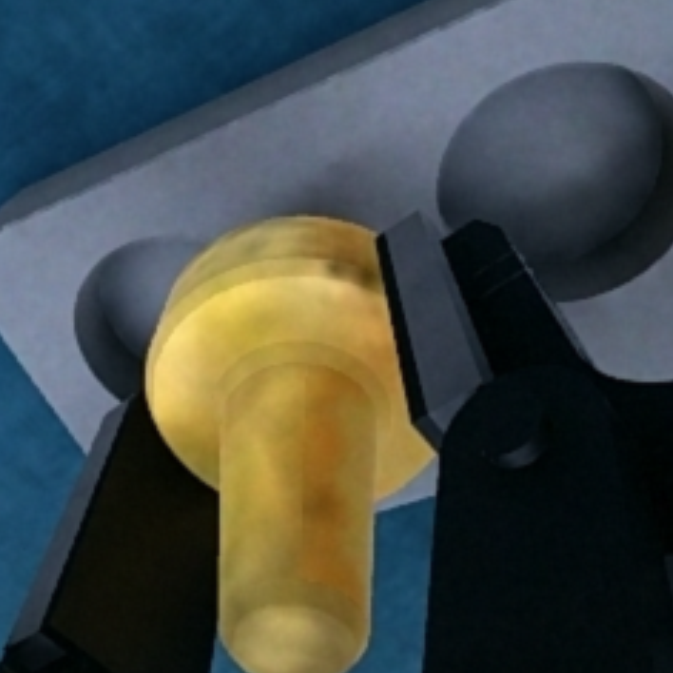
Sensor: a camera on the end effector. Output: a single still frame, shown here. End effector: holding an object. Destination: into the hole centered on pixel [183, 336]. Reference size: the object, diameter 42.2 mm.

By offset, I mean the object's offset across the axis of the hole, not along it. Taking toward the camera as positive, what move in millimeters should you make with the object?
-21 mm
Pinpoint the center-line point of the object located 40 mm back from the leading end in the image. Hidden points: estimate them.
(286, 581)
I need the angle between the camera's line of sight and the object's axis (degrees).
34 degrees
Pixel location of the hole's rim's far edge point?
(163, 423)
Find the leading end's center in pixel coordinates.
(303, 339)
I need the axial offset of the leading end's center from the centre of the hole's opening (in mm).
23 mm
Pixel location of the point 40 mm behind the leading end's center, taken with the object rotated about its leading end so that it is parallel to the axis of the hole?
(279, 580)
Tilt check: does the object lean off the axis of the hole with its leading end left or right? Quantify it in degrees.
Left, 1 degree
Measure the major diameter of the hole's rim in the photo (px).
226 px
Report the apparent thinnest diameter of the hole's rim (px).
187 px
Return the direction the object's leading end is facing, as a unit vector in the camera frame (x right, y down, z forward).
[0.05, -0.37, 0.93]
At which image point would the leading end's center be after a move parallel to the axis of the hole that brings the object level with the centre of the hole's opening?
(310, 268)
